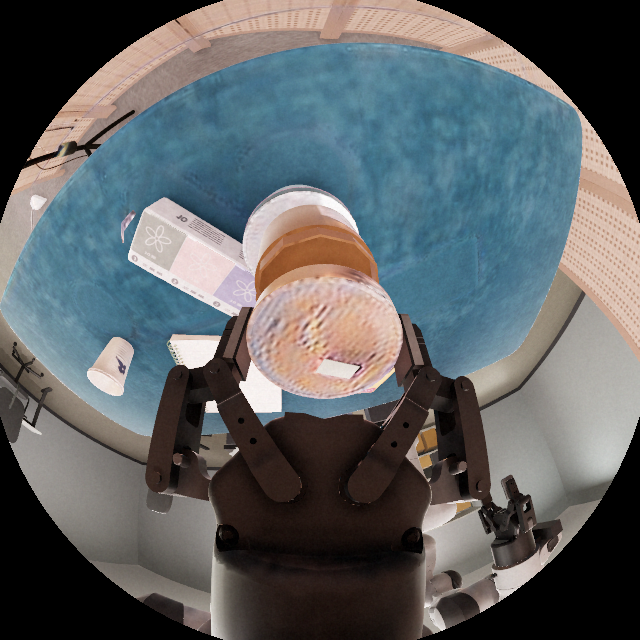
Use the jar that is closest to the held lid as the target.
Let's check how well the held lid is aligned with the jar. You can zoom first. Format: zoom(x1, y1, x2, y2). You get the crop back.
zoom(160, 180, 430, 450)
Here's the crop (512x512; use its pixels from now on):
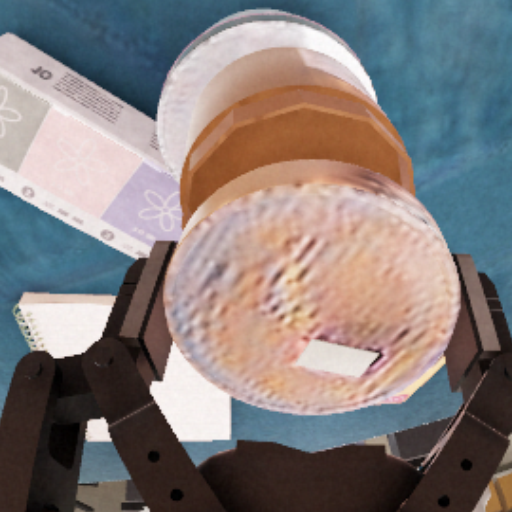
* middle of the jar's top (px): (302, 217)
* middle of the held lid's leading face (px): (311, 291)
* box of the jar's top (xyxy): [182, 103, 417, 299]
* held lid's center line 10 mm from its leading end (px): (311, 313)
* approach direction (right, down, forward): [-0.14, -0.68, 0.72]
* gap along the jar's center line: 20.7 mm
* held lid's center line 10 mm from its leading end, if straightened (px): (317, 317)
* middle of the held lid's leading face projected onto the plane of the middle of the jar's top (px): (302, 247)

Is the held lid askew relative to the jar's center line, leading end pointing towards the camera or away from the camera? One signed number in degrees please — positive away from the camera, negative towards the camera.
11

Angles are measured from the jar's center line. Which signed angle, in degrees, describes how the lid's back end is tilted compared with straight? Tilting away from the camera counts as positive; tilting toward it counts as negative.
-11°

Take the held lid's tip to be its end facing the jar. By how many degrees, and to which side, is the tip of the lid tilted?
7° to the right

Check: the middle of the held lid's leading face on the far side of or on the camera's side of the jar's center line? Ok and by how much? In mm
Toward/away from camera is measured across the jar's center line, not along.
far side, 12.3 mm
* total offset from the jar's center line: 12.5 mm
